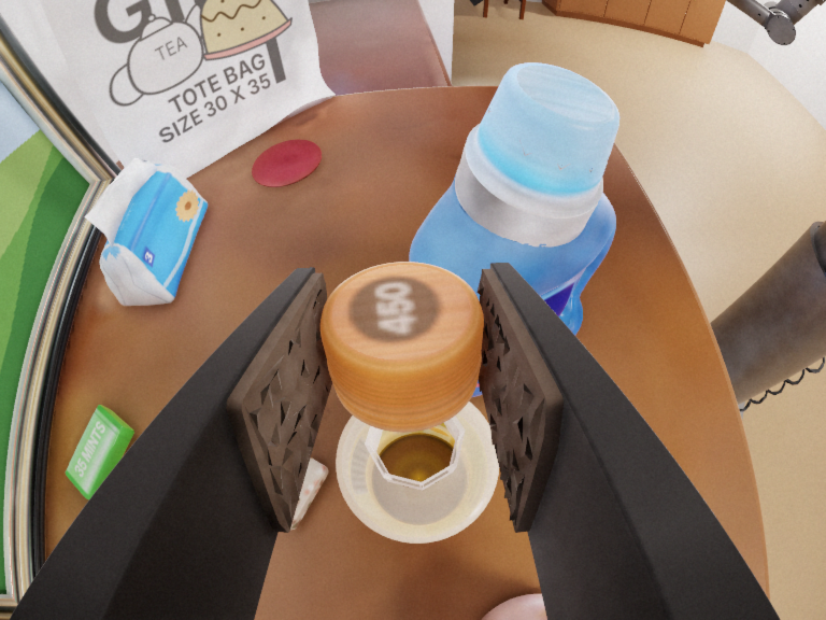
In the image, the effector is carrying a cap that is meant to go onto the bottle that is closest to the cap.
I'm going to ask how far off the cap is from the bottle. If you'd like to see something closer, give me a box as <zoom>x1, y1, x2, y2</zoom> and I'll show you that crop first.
<zoom>220, 250, 510, 540</zoom>
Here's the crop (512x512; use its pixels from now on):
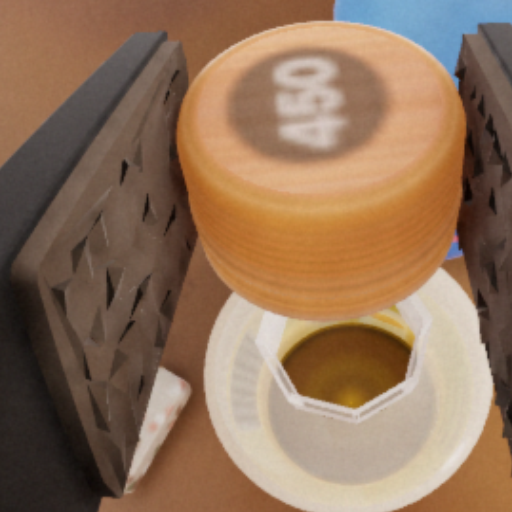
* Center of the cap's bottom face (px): (327, 211)

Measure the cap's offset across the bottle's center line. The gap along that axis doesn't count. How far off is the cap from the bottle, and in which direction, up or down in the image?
11 mm up

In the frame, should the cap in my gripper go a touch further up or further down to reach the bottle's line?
down
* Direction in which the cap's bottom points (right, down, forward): [0.04, 0.73, 0.68]
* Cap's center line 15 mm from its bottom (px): (320, 125)

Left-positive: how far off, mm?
2 mm

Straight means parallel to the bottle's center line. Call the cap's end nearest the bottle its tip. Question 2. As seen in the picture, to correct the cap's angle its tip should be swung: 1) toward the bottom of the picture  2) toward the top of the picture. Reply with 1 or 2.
2

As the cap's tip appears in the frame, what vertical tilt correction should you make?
Tip tilted up
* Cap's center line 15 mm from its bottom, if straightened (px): (321, 161)
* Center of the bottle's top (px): (344, 331)
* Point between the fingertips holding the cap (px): (324, 130)
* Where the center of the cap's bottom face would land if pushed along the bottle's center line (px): (333, 260)
